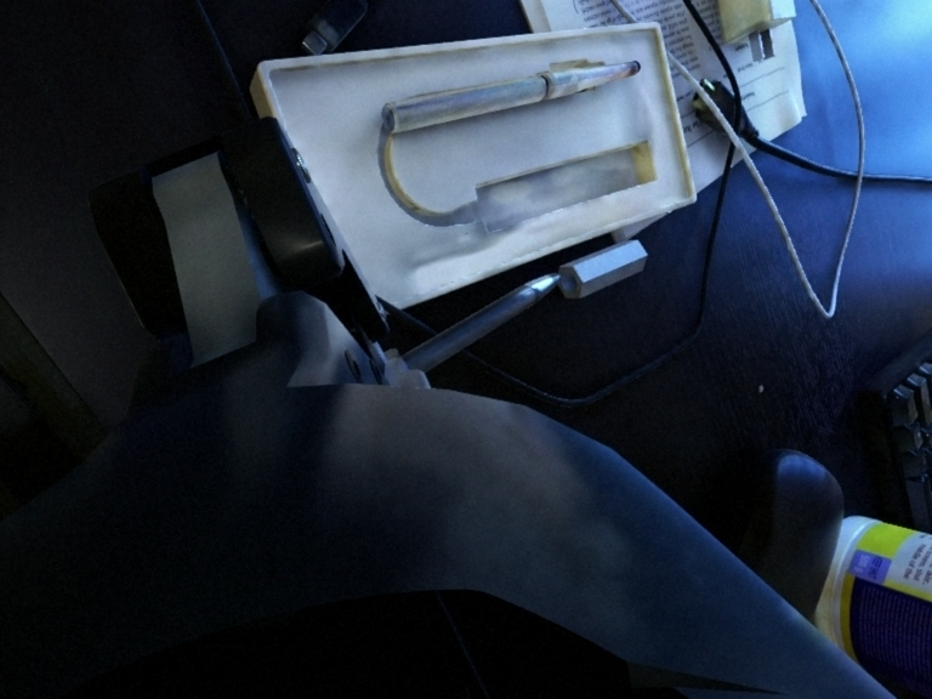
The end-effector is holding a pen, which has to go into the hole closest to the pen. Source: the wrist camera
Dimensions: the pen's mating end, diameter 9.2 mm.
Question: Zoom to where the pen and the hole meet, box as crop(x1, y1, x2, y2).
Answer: crop(500, 200, 630, 330)
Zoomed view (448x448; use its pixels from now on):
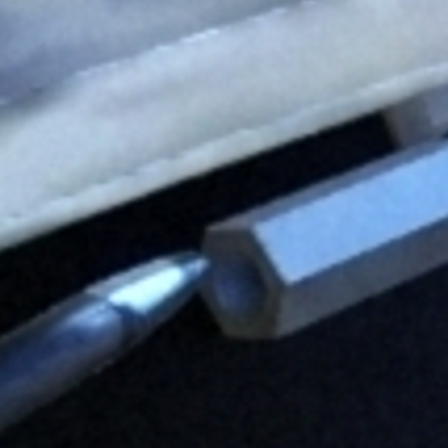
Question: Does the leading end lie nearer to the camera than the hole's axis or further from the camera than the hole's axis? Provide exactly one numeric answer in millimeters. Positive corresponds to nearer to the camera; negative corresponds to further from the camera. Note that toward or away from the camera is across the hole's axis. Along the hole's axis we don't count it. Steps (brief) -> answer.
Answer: Leading end at (196, 265), hole at (238, 284)
Gap along the axis ≈ 4.6 mm
Pushed straight in, it lands at (221, 255)
Its miss has a component of 4.9 px further from the camera
Scale that way ≈ 5.16 px/mm
Offset = 4.9 / 5.16 = 0.9 mm
So: -0.9
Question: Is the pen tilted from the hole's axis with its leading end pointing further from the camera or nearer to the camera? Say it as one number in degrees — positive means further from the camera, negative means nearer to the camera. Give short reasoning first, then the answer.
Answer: If it were straight, the pen would be seen about 50° from end-on
It's seen about 41° from end-on
Its tail end leans 50 - 41 = 9° nearer to the camera, so its leading end points further from the camera
So: 9
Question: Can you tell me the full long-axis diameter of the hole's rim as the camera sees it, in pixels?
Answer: 75
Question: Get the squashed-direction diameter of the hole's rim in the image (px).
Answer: 51
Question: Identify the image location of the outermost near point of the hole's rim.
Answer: (262, 274)
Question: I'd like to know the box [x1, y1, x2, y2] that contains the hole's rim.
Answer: [211, 247, 266, 320]
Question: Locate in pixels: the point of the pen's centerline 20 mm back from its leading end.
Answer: (102, 322)
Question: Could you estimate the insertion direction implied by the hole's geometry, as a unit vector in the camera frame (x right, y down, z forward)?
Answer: [0.80, -0.36, 0.47]
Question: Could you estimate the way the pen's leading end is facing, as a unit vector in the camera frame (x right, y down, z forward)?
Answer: [0.68, -0.43, 0.60]
